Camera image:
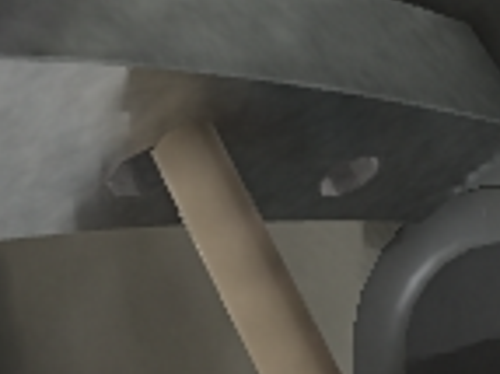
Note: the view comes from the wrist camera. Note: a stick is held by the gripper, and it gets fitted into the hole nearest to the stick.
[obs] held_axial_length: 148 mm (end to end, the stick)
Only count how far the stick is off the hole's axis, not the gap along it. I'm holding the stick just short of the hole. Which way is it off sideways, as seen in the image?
Right.
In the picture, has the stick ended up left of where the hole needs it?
No
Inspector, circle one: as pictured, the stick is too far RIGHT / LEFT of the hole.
Right
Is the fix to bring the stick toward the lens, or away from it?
Away from the lens, 3.9 mm.
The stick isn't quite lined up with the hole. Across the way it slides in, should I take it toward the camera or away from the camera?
away
